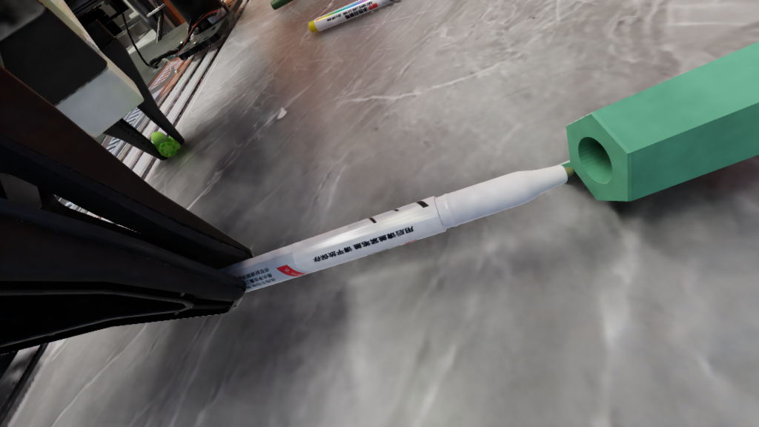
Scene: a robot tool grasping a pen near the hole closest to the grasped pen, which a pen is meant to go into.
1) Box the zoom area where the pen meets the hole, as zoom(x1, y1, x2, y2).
zoom(450, 80, 660, 290)
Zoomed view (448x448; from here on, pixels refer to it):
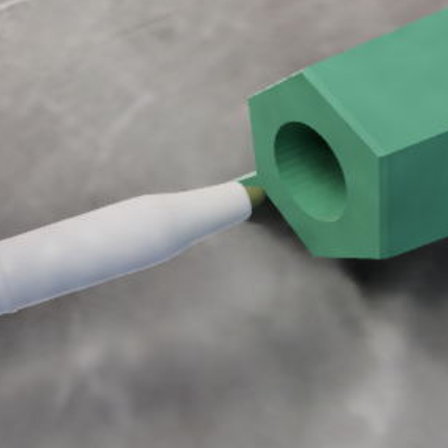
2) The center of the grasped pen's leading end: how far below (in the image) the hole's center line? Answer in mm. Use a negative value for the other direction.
+0.3
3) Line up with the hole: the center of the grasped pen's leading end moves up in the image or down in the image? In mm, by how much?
Up, 0.3 mm
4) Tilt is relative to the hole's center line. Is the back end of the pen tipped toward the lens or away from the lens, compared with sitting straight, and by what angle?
Away from the lens, 6°
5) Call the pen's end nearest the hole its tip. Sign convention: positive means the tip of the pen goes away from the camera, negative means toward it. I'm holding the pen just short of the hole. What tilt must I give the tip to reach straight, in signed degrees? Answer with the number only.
6
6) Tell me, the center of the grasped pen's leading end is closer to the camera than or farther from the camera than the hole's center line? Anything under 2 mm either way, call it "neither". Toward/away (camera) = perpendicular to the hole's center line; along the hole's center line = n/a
Farther
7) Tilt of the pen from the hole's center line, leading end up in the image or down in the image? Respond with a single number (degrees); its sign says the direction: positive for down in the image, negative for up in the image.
+4
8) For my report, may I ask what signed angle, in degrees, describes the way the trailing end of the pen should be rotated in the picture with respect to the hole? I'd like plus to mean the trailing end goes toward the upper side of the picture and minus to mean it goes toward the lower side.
-4°
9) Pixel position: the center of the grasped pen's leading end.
(265,191)
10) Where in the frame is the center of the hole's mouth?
(308,172)
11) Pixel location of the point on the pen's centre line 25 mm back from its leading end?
(38,265)
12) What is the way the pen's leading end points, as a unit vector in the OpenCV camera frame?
[0.91, -0.31, -0.29]
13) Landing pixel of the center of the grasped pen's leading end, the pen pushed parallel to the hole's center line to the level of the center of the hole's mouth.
(297,179)
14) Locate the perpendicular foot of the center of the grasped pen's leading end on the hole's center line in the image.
(275,184)
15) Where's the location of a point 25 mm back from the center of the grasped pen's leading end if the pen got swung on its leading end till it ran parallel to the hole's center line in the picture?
(44,279)
